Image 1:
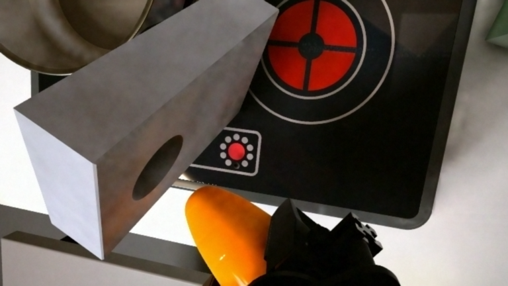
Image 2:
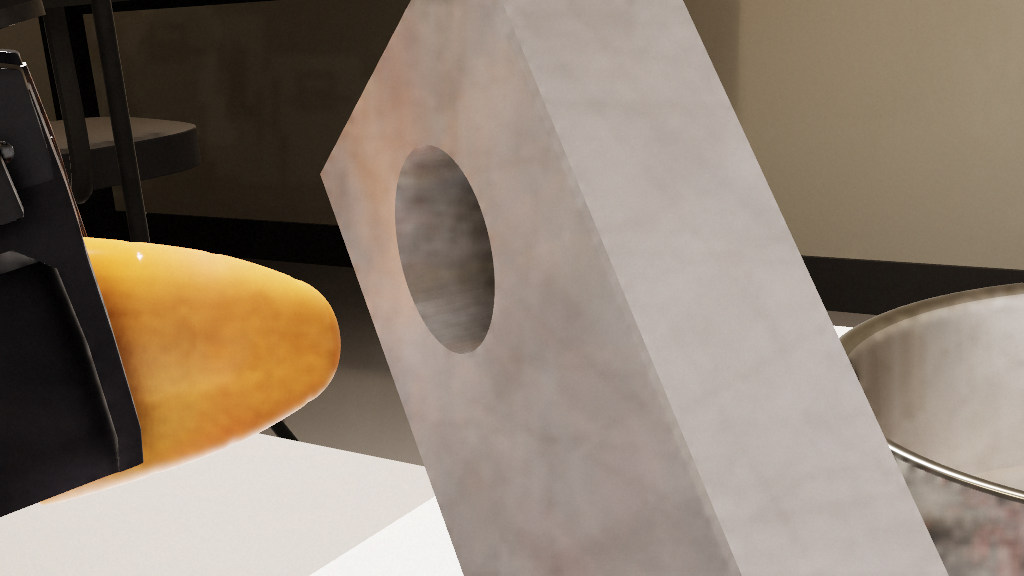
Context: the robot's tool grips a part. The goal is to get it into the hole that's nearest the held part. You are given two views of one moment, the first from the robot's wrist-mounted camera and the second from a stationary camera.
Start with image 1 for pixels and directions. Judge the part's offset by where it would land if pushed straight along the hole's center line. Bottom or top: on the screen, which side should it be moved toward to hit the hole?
top
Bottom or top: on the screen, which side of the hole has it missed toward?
bottom
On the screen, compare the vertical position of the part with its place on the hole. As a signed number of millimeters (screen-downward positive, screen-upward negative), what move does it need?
-0.9 mm
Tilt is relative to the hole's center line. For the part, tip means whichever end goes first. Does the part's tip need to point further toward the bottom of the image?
Yes
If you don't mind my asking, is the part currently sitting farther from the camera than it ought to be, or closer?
farther
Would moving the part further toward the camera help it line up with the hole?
Yes
